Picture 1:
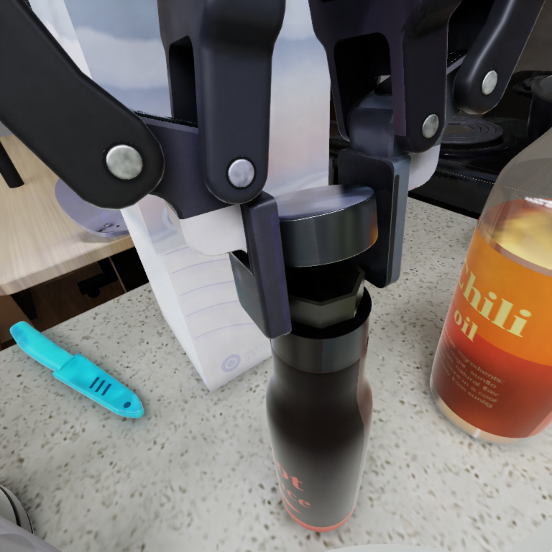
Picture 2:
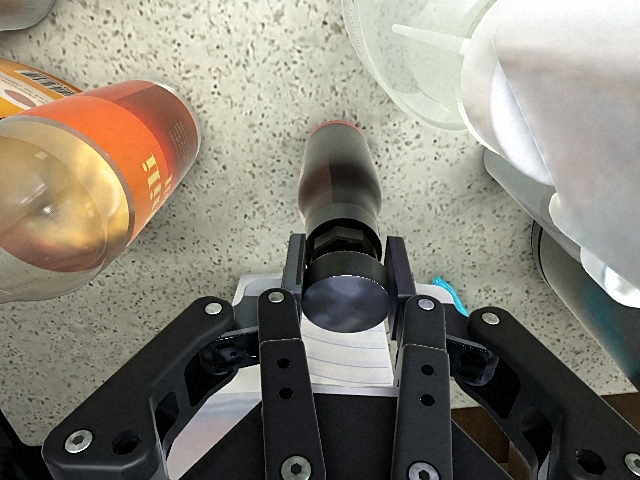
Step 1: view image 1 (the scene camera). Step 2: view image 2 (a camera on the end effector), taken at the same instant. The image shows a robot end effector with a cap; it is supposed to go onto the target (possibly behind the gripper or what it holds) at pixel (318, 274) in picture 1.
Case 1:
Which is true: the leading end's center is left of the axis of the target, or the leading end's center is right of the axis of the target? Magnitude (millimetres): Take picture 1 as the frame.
Left, 0.4 mm

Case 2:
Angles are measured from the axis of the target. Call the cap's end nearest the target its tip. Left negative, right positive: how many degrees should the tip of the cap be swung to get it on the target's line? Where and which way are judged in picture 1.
-7°

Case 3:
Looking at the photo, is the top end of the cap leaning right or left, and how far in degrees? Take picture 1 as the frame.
Left, 7°

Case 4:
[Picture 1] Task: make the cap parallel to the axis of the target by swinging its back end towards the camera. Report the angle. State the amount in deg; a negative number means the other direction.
+13
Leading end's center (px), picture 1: [316, 243]
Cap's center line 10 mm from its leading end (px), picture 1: [311, 207]
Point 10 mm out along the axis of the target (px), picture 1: [318, 245]
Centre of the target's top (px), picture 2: [343, 266]
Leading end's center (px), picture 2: [345, 280]
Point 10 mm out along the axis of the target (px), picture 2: [344, 279]
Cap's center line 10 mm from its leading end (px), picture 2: [345, 301]
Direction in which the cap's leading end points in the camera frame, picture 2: [0.04, -0.67, 0.74]
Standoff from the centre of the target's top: 11.0 mm
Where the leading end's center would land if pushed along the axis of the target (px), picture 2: [344, 266]
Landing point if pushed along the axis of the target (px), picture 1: [316, 275]
